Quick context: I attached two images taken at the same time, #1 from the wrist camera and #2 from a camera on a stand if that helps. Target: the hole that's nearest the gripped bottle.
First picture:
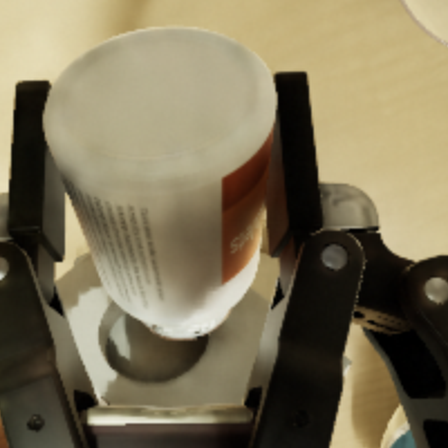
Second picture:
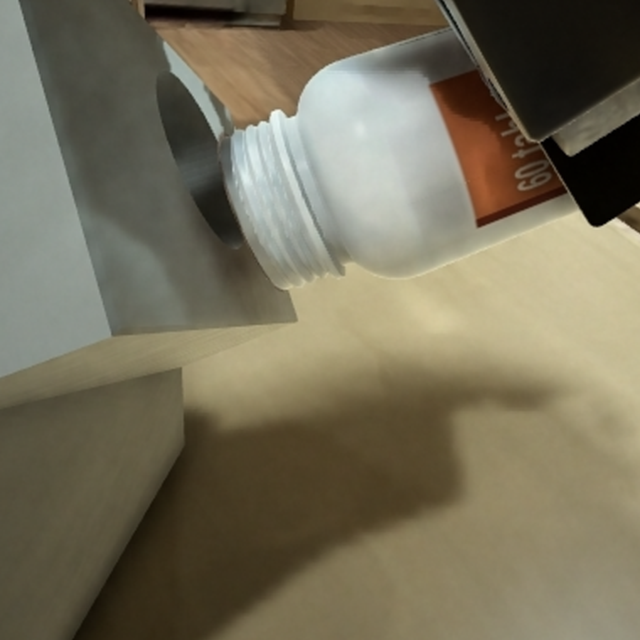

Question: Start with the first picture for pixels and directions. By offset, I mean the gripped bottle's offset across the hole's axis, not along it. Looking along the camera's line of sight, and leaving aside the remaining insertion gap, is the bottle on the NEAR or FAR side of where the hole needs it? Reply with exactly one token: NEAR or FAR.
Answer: FAR
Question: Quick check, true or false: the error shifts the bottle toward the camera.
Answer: False
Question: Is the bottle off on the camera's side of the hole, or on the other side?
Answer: the other side
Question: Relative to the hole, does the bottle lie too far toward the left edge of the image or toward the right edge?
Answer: It lies too far toward the right edge.
